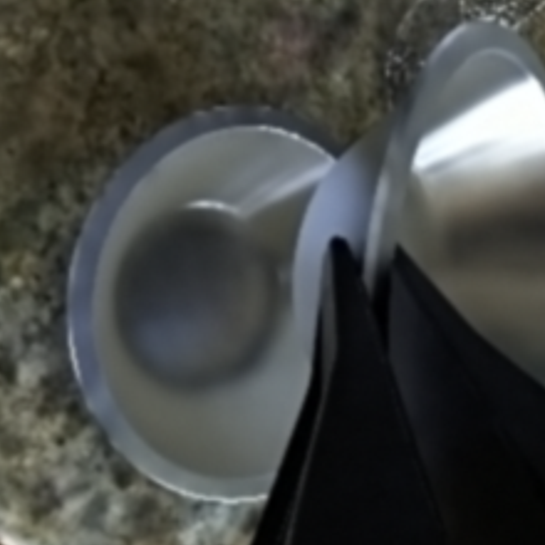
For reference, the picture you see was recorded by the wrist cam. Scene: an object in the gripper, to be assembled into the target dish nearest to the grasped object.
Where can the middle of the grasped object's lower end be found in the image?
(368, 268)
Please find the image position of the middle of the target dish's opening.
(268, 307)
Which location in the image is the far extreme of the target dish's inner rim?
(393, 312)
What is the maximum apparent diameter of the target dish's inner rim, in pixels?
357
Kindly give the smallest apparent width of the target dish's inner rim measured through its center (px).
298
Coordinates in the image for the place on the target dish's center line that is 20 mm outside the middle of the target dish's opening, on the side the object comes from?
(305, 312)
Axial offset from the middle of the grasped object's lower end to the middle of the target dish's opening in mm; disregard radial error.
35.0 mm
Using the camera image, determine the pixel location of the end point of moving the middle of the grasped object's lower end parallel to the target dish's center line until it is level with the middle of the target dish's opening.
(298, 266)
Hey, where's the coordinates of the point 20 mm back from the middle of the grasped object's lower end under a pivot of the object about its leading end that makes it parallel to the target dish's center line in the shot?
(417, 269)
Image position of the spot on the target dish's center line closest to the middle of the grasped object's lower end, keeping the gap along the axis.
(337, 316)
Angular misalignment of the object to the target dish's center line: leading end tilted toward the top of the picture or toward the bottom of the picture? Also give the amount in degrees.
3.6° up
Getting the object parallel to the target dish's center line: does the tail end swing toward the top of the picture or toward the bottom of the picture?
Up
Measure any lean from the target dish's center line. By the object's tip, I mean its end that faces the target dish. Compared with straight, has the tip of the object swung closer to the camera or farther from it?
closer
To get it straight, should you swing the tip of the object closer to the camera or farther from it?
farther
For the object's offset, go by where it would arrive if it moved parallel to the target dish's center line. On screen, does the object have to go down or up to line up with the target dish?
Down
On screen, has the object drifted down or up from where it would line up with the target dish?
Up
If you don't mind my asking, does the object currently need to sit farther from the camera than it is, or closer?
closer
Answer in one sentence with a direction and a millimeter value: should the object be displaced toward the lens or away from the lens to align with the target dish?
It should be displaced 11.7 mm toward the lens.
